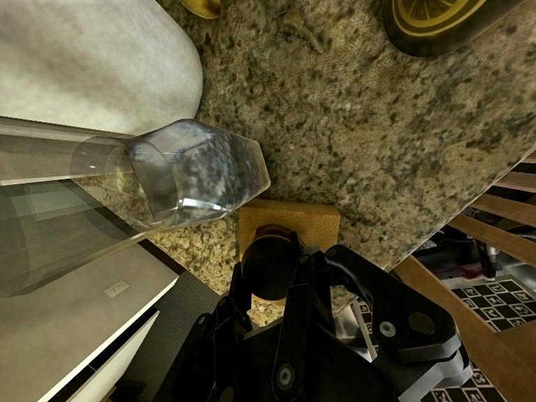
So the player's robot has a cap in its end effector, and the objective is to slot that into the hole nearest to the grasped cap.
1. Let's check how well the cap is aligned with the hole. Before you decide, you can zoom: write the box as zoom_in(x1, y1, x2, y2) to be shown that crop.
zoom_in(230, 190, 330, 290)
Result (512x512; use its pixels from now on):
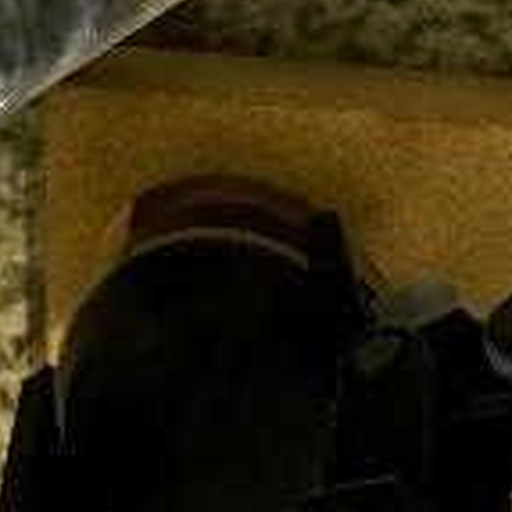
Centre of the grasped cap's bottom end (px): (221, 315)
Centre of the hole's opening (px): (225, 304)
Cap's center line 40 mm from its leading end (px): (207, 433)
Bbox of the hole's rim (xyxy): [92, 172, 369, 427]
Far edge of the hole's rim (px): (182, 414)
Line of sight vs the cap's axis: 26°
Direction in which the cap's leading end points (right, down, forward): [0.08, -0.16, 0.98]
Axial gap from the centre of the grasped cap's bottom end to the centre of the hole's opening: 4 mm
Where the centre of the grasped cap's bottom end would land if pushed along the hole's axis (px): (225, 305)
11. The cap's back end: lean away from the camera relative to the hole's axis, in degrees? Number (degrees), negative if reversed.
-7
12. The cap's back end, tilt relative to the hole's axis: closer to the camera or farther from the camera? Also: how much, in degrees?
Closer, 7°
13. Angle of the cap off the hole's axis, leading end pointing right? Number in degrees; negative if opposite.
-7
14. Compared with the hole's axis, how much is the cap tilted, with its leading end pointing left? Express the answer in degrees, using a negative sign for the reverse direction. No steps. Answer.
7
